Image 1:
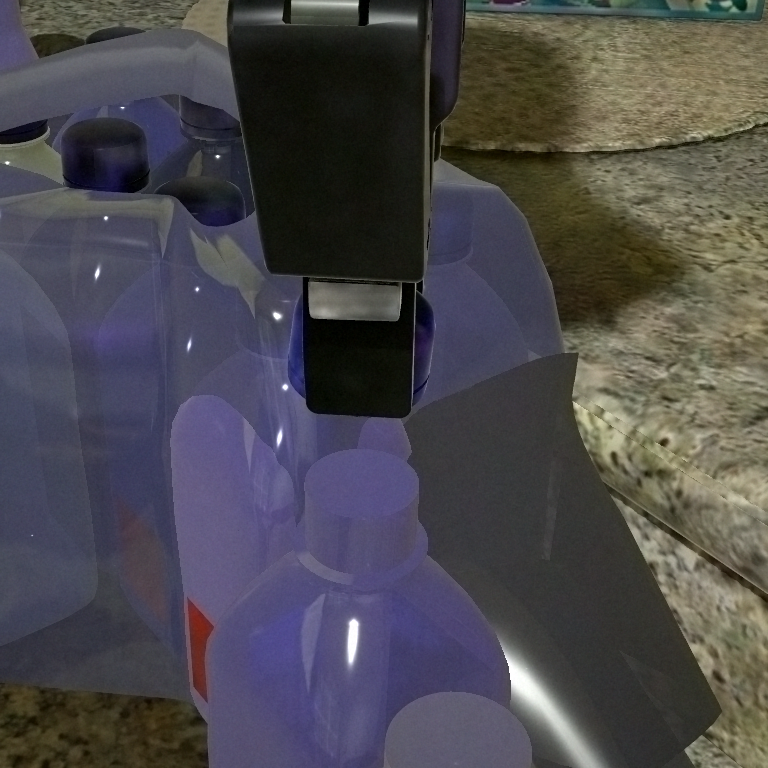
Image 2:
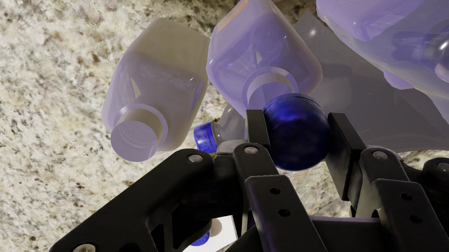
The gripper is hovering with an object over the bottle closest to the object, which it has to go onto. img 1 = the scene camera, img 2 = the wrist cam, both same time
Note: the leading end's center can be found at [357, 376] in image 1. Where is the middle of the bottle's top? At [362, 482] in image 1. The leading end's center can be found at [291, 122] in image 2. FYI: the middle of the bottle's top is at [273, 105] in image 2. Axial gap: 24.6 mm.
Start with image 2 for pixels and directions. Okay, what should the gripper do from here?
Tilt the object's back end 2.9° to the right and 4.4° nearer to the camera, pivoting on its leading end. Shift the object 6 mm to the left. Then slide it straight on.
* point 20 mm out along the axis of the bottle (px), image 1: [364, 408]
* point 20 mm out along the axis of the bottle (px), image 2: [277, 122]
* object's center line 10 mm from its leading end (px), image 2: [294, 134]
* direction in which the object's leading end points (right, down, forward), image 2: [0.03, -0.52, 0.85]
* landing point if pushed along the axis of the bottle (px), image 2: [284, 102]
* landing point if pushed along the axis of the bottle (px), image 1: [354, 467]
